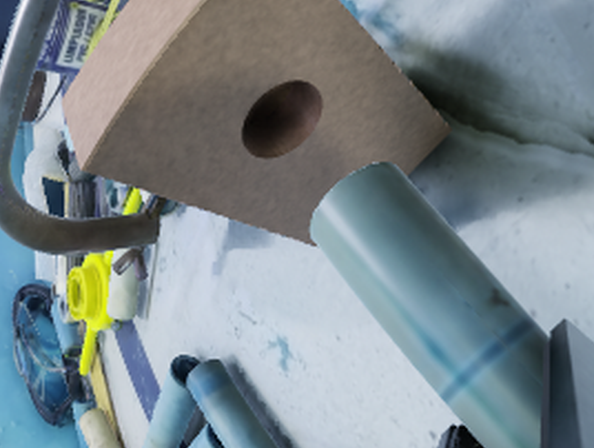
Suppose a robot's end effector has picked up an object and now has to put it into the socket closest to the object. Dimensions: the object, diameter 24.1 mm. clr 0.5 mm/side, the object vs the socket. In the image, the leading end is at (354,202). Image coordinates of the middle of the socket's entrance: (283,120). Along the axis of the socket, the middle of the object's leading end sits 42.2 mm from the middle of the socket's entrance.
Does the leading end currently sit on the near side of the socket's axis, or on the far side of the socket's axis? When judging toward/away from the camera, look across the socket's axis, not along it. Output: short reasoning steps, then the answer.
Leading end at (354,202), socket at (283,120)
Gap along the axis ≈ 42.2 mm
Pushed straight in, it lands at (270,102)
Its miss has a component of 22.3 px to the near side
Scale that way ≈ 2.57 px/mm
Offset = 22.3 / 2.57 = 8.7 mm
Final answer: near side
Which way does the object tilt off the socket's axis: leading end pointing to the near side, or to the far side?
near side
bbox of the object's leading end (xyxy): [308, 160, 399, 242]
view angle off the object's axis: 63°
